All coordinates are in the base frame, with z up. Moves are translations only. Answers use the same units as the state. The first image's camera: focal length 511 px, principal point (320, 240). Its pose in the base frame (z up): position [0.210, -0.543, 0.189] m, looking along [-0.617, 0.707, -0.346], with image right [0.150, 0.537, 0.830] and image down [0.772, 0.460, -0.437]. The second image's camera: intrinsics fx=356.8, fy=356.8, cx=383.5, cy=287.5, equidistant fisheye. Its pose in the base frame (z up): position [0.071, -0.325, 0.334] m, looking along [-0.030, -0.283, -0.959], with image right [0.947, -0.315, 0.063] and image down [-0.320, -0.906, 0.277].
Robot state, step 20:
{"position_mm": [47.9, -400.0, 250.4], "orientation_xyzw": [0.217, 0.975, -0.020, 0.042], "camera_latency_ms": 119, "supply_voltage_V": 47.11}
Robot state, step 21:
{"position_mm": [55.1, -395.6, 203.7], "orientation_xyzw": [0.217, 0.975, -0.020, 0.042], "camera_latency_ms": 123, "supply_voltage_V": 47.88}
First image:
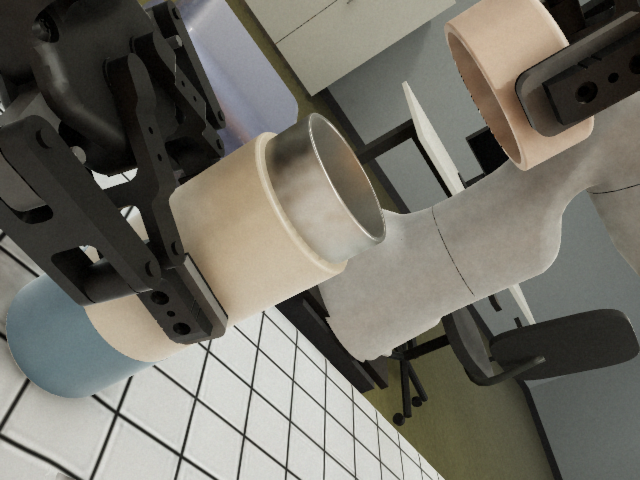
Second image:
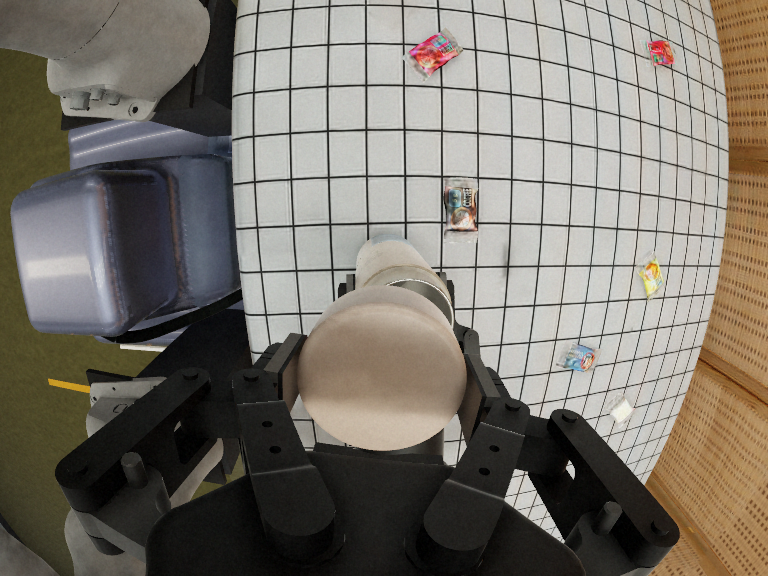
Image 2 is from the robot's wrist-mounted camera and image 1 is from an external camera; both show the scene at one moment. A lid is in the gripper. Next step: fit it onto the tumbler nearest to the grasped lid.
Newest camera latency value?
123 ms
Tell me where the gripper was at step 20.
[47.9, -400.0, 250.4]
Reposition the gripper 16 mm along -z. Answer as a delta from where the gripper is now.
[0.0, 0.0, -16.0]
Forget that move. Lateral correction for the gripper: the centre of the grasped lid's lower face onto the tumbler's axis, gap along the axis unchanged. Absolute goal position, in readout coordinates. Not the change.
[69.7, -408.9, 203.7]
